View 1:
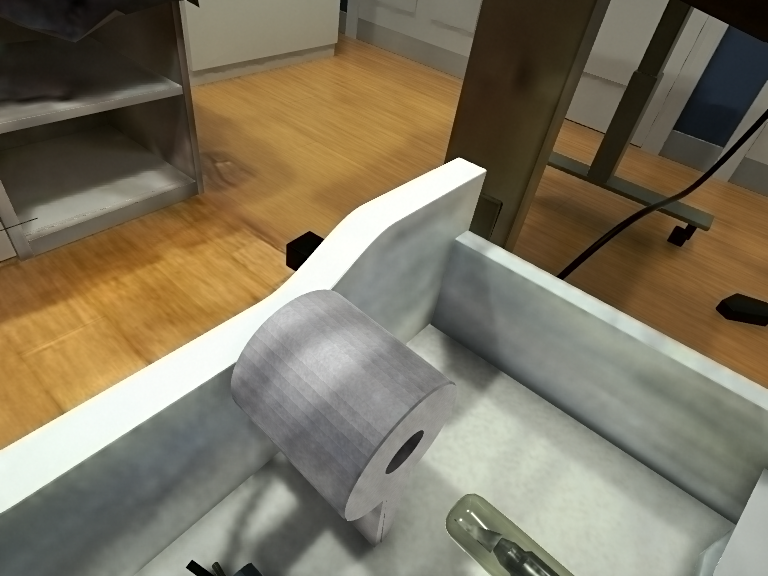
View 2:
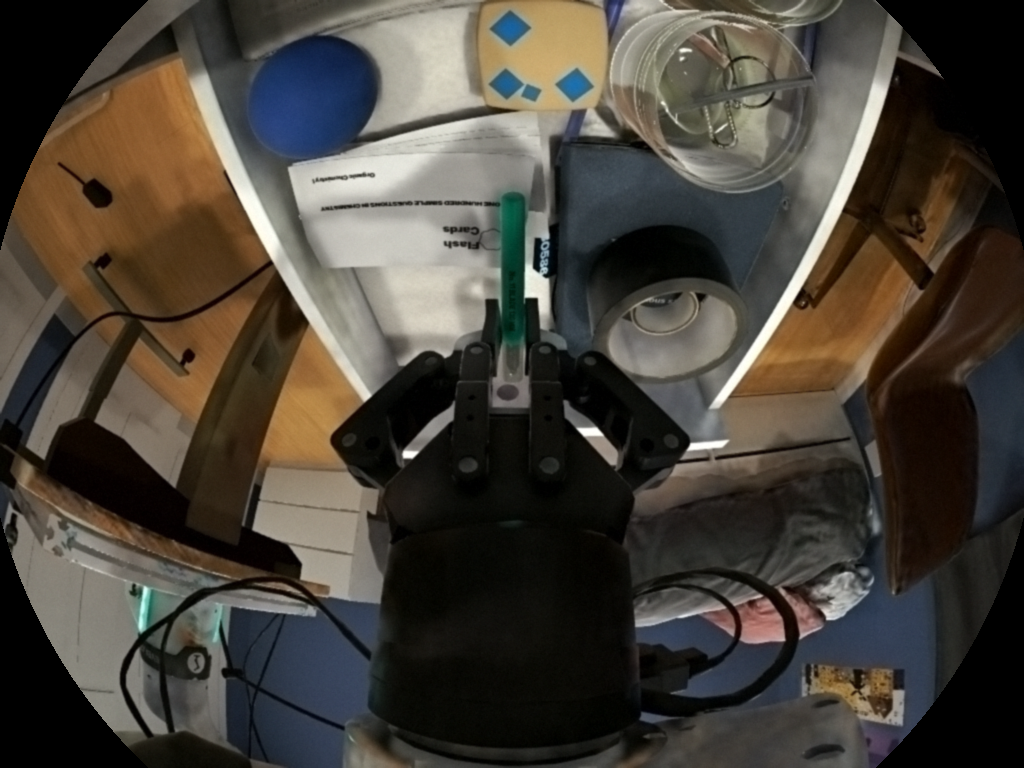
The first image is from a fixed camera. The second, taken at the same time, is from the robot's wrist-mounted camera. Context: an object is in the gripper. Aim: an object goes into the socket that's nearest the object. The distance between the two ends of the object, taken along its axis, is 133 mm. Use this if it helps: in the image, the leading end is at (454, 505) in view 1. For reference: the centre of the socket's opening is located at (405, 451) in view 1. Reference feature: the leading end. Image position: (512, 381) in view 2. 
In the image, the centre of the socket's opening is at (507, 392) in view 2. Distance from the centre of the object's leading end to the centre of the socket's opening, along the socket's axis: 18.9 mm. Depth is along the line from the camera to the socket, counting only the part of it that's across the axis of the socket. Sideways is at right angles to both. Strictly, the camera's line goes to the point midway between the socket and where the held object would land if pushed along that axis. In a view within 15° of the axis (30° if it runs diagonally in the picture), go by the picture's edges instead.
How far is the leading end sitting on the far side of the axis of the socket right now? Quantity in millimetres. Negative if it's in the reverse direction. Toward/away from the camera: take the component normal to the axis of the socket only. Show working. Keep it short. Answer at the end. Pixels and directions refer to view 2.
View 2: leading end at (512, 381), socket at (507, 392)
View 1: leading end at (454, 505), socket at (405, 451)
Let g be the gap along the axis, d the offset away from view 2's camera, and s the offset to the right in view 2
s ≈ 3.6 mm
In view 2 it looks 7.4 mm out along the axis: 0.54 g + 0.84 d - 0.01 s = 7.4
In view 1 it looks 17.3 mm out along the axis: 0.97 g + 0.2 d - 0.1 s = 17.3
Solving: g = 18.9 mm, d = -3.3 mm
So: -3.3
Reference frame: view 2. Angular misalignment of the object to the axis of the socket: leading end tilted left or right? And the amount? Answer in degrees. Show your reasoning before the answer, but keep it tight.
Leading end at (512, 381)
50 mm back along its center line: (513, 330)
If it were straight, that would be at (512, 329)
The difference has a component of 0.4 px right
At about 1.81 px/mm, that's 0.4 / 1.81 = 0.2 mm
Its tail end leans asin(0.2 / 50) = 0° that way
So: 0 degrees
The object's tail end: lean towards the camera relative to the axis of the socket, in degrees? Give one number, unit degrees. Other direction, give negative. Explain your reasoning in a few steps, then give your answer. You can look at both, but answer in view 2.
If it were straight, the object would be seen about 35° from end-on
It's seen about 34° from end-on
Its tail end leans 35 - 34 = 1° closer to the camera, so its leading end points farther from the camera
So: 1
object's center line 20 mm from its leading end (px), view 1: (523, 568)
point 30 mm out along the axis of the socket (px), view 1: (495, 533)
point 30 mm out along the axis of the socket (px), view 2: (507, 366)
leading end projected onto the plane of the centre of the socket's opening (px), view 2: (512, 396)
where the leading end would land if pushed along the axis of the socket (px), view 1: (398, 453)
